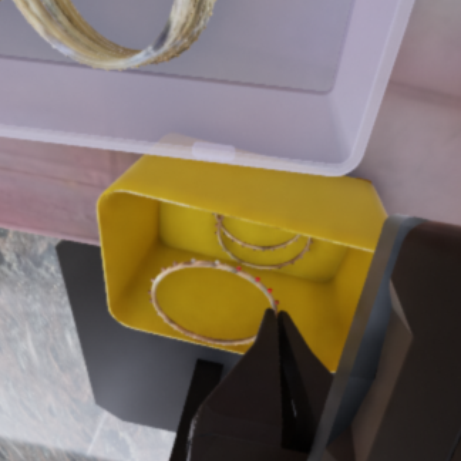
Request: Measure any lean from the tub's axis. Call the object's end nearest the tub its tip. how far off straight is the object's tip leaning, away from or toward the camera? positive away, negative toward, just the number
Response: -5°

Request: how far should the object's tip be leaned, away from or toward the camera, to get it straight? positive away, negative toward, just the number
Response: +5°

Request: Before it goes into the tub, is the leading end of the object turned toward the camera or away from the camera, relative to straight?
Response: toward

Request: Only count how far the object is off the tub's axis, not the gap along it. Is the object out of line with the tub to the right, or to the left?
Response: left
